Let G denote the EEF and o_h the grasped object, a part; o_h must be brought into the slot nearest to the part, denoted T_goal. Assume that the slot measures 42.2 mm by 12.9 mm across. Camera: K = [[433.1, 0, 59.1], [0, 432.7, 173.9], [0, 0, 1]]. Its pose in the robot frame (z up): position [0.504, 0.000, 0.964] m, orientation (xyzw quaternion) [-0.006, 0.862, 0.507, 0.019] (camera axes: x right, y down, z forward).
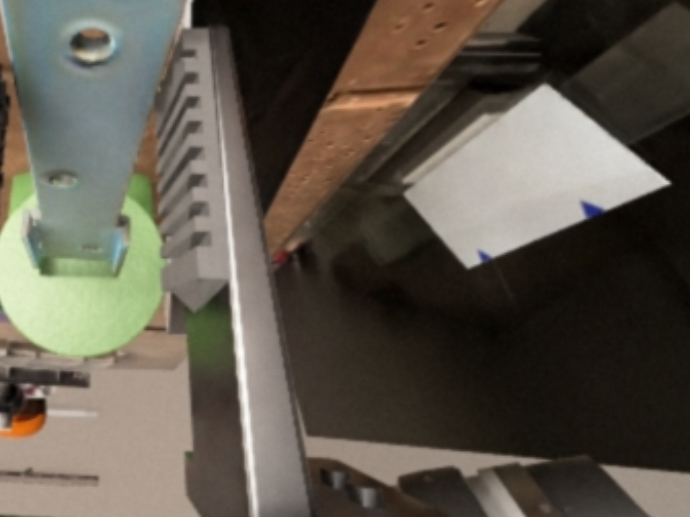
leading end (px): (77, 262)
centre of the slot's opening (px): (79, 264)
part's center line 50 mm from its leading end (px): (77, 230)
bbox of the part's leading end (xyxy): [34, 248, 119, 275]
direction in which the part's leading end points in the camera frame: [0.03, 0.41, 0.91]
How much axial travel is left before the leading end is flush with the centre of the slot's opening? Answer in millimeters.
Unclear when looking along the axis: roughly 22 to 47 mm. A look from the side would settle it.
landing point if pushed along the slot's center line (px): (78, 264)
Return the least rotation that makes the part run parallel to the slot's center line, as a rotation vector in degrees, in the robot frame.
[-11, 0, 1]
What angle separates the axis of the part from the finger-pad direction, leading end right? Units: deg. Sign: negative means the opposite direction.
1
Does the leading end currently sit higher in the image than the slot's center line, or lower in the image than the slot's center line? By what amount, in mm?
higher, 0.1 mm
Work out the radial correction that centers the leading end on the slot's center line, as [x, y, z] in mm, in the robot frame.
[-0.6, 0.0, 0.1]
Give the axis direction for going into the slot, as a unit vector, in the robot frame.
[-0.04, 0.96, -0.27]
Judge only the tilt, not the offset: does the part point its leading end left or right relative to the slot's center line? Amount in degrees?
left, 1 deg
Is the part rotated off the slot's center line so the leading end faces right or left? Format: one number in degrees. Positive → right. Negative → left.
-1
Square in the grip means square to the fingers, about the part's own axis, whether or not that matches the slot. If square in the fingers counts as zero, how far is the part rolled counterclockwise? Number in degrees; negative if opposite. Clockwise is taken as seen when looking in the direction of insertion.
-2
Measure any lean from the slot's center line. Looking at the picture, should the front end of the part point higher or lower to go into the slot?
higher
